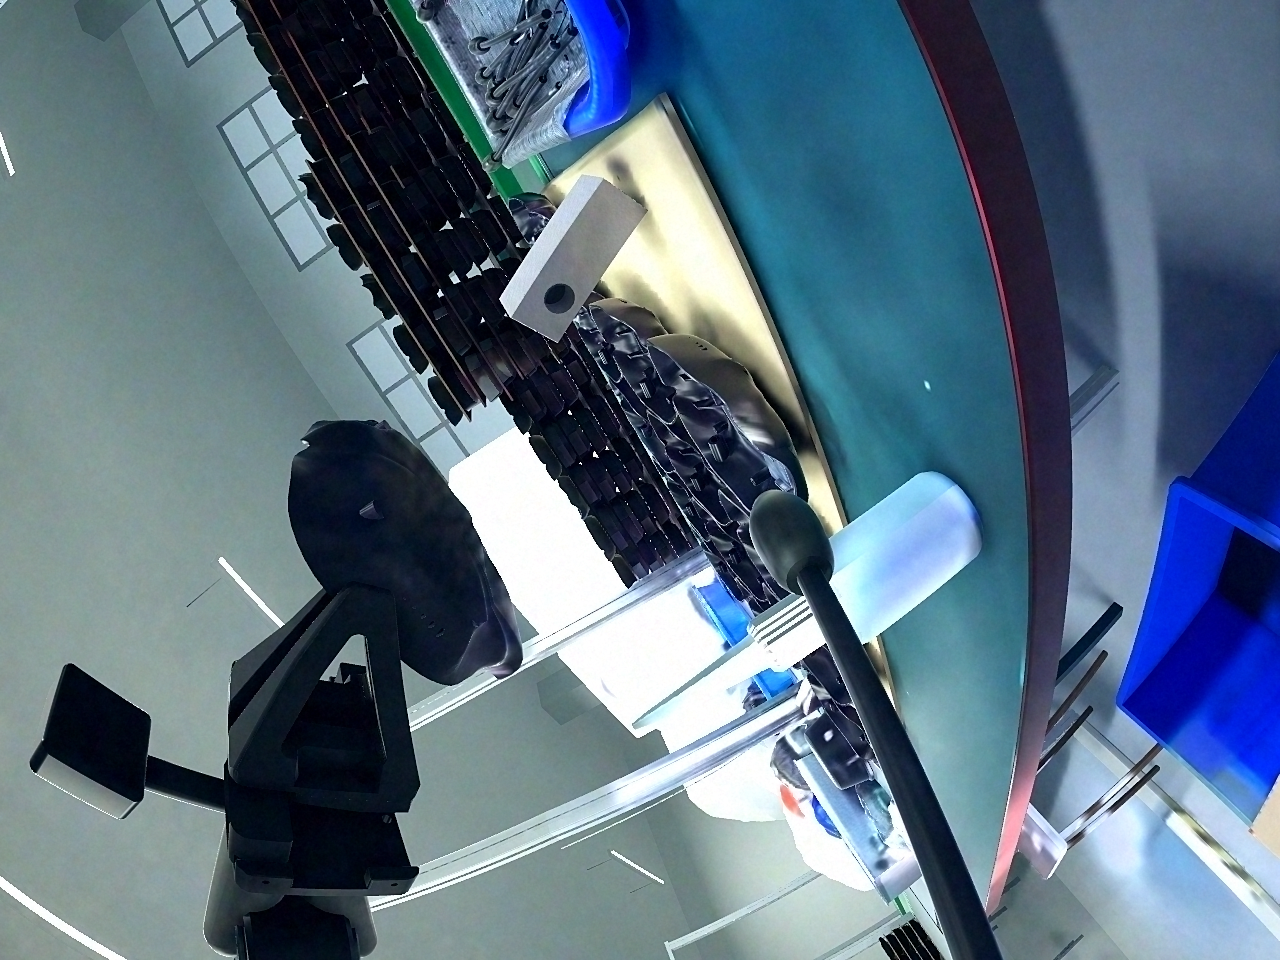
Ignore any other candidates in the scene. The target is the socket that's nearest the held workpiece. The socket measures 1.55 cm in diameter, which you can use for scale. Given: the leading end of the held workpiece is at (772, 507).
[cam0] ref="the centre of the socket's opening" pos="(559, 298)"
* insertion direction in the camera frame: [-0.37, -0.53, 0.76]
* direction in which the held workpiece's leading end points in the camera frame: [-0.03, -0.42, 0.91]
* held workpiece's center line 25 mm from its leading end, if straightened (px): (837, 579)
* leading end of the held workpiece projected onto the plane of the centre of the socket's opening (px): (563, 295)

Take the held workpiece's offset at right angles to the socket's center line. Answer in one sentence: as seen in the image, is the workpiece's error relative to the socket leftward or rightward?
Its error is rightward.

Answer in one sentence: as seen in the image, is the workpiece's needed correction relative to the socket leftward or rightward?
Its needed correction is leftward.

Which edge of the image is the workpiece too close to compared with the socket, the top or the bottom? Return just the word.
top

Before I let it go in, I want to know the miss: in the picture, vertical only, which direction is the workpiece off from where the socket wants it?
Up

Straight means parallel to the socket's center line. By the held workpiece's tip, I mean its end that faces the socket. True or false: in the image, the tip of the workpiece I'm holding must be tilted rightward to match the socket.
False

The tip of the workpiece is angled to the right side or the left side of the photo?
It is angled to the right side.

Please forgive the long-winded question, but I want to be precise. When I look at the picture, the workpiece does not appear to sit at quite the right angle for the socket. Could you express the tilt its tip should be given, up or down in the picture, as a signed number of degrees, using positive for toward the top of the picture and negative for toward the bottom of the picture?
+10°

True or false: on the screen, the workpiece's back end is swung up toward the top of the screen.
True
